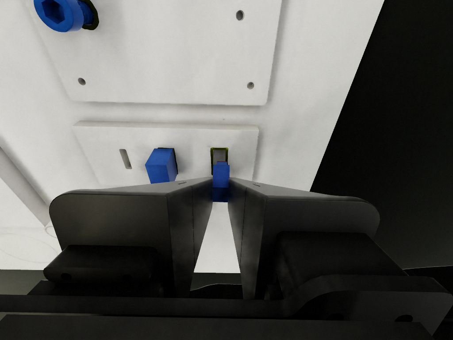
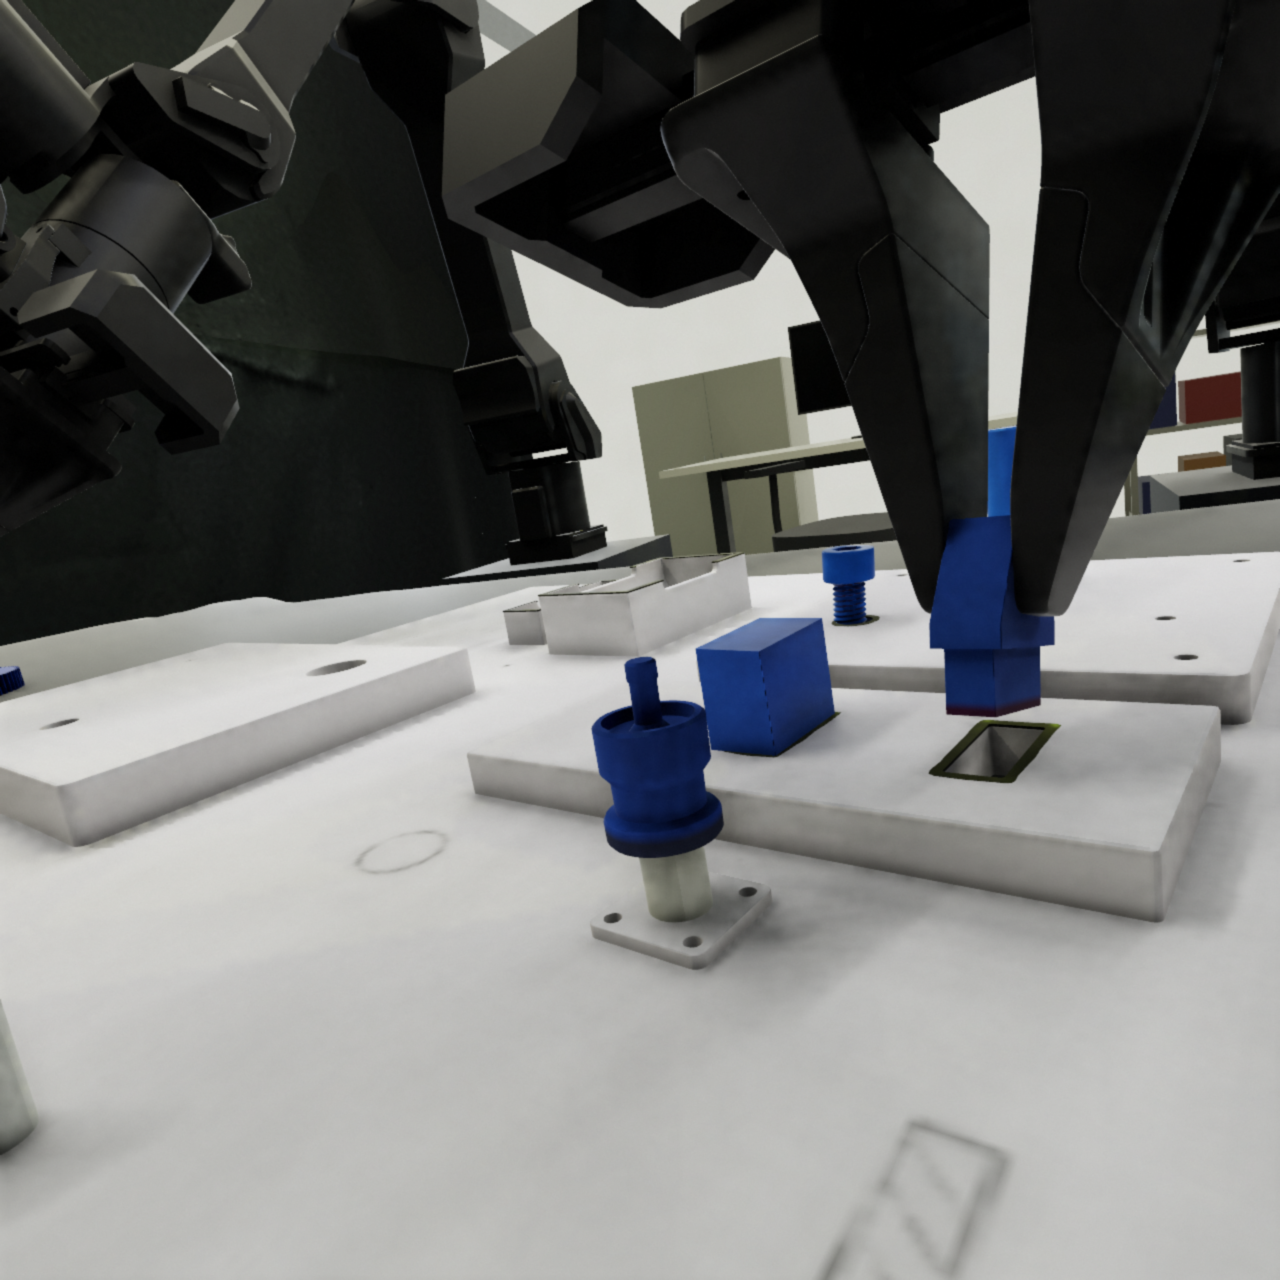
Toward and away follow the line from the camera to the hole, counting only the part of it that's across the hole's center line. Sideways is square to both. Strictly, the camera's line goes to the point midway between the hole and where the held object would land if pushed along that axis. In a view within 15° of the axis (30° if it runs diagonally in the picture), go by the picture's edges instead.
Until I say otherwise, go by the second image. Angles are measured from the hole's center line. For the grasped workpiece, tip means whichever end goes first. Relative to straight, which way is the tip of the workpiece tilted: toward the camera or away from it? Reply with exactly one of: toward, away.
toward
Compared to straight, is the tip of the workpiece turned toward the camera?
Yes
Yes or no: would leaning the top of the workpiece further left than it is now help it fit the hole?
yes
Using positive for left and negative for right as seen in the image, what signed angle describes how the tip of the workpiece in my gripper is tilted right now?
4°
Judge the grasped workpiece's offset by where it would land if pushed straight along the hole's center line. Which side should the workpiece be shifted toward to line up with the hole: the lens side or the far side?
the far side
